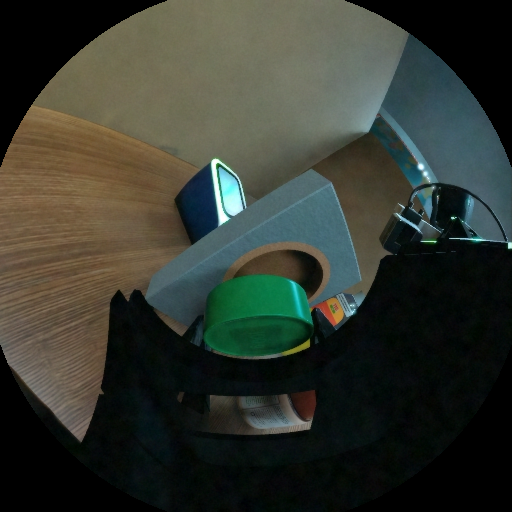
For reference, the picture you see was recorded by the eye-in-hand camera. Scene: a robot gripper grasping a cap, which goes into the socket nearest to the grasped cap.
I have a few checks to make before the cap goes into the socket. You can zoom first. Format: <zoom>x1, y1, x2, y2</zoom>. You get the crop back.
<zoom>140, 150, 390, 400</zoom>
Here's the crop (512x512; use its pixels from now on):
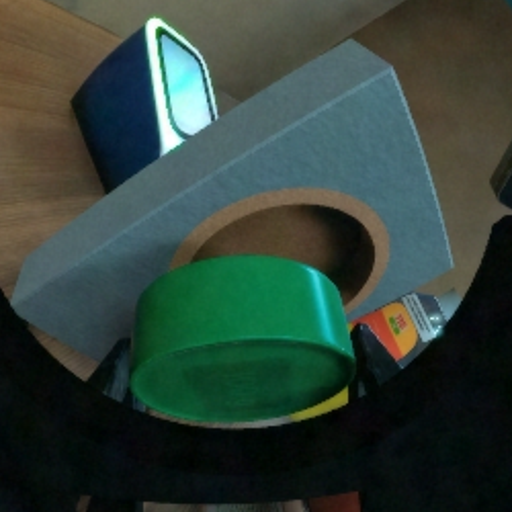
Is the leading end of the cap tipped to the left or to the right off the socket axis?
right
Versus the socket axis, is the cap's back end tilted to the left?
yes
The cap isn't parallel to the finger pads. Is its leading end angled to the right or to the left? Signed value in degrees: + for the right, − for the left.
-2
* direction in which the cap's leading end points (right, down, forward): [-0.06, -0.68, 0.73]
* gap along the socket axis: 14.6 mm
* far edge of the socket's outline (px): (289,331)
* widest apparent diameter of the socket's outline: 194 px
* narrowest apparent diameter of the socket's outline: 124 px
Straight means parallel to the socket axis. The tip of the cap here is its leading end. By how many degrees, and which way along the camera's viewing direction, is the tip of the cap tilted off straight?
3° toward the camera
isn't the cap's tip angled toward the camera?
yes
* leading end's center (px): (238,322)
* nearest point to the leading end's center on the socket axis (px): (292,314)
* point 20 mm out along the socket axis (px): (295,328)
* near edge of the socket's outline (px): (273,206)
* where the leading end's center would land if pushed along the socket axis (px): (233,288)
